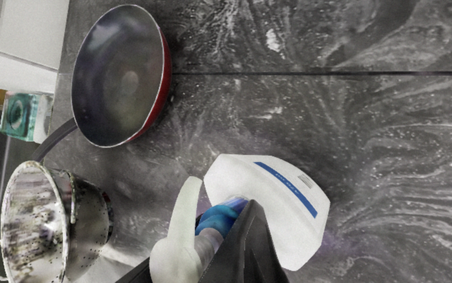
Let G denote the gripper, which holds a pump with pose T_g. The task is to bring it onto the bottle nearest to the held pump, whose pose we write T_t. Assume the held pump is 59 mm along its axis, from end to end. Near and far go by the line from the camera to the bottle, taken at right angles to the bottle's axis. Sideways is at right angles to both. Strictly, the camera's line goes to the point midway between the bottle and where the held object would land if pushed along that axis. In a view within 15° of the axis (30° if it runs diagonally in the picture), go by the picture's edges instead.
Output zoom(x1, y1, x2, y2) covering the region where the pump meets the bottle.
zoom(140, 103, 320, 283)
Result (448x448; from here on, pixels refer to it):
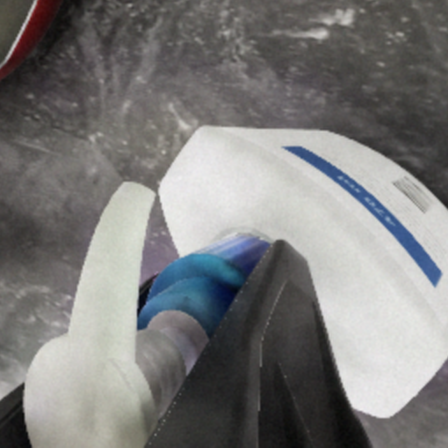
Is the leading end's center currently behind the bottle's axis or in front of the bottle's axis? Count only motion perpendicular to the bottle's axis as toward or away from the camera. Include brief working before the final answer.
Leading end at (247, 300), bottle at (244, 280)
Gap along the axis ≈ 7.4 mm
Pushed straight on, it lands at (260, 292)
Its miss has a component of 8.2 px toward the viewer
Scale that way ≈ 3.56 px/mm
Offset = 8.2 / 3.56 = 2.3 mm
Answer: in front
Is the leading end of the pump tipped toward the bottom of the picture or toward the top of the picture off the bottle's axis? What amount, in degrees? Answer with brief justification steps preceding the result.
Leading end at (247, 300)
50 mm back along its center line: (114, 390)
If it were straight, that would be at (112, 387)
The difference has a component of 3.3 px toward the bottom of the picture
At about 7.04 px/mm, that's 3.3 / 7.04 = 0.5 mm
Its tail end leans asin(0.5 / 50) = 1° that way, so its leading end points toward the top of the picture
Answer: 1° up
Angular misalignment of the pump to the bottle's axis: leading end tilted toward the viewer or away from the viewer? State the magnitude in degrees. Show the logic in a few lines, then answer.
Leading end at (247, 300)
50 mm back along its center line: (114, 390)
If it were straight, that would be at (112, 387)
The difference has a component of 0.2 px toward the viewer
At about 5.07 px/mm, that's 0.2 / 5.07 = 0.0 mm
Its tail end leans asin(0.0 / 50) = 0° that way
Answer: 0°
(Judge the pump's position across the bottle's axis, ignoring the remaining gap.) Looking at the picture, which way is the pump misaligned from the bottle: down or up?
Down
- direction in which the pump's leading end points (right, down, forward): [0.46, 0.06, 0.88]
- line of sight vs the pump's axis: 29°
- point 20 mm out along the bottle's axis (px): (205, 301)
